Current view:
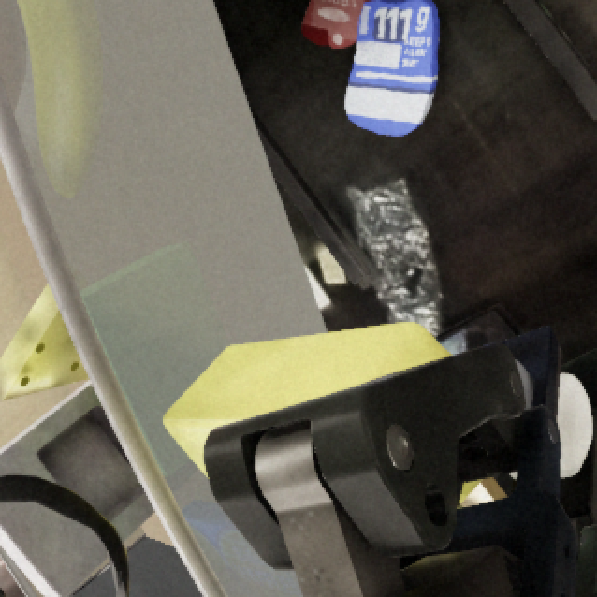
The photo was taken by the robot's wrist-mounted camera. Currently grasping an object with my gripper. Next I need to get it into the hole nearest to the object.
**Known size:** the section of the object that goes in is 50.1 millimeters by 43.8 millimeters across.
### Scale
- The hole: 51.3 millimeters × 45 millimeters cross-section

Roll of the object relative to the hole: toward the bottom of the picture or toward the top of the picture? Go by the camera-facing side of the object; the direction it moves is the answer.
Down

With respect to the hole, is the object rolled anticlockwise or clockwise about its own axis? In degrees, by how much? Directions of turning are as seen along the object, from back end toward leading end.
7° anticlockwise

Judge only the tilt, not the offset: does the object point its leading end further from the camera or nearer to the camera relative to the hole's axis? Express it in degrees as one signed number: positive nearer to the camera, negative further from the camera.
2

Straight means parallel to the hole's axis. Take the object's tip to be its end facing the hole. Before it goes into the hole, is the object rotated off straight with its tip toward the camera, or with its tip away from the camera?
It's rotated with its tip toward the camera.

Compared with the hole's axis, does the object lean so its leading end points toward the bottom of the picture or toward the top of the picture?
Up

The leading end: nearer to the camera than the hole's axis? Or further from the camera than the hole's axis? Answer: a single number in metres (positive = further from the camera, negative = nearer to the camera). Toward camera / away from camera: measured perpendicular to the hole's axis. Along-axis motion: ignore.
0.008

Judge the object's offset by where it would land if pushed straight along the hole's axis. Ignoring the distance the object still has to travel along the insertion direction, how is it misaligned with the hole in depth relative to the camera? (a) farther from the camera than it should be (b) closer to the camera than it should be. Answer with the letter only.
a

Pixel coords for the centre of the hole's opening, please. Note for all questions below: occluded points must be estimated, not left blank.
(98, 468)

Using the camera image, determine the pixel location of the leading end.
(232, 428)

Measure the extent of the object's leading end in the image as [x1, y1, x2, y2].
[157, 340, 297, 515]

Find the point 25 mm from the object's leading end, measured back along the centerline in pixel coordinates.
(277, 429)

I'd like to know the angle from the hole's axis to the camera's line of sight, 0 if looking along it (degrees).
23

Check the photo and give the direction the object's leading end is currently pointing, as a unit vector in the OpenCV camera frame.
[-0.74, 0.18, 0.65]

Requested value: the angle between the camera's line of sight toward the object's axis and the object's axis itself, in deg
38

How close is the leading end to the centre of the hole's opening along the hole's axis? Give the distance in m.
0.117 m

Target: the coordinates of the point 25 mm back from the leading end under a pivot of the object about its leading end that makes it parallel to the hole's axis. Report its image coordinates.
(272, 417)

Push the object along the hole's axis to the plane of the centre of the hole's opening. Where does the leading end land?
(110, 460)
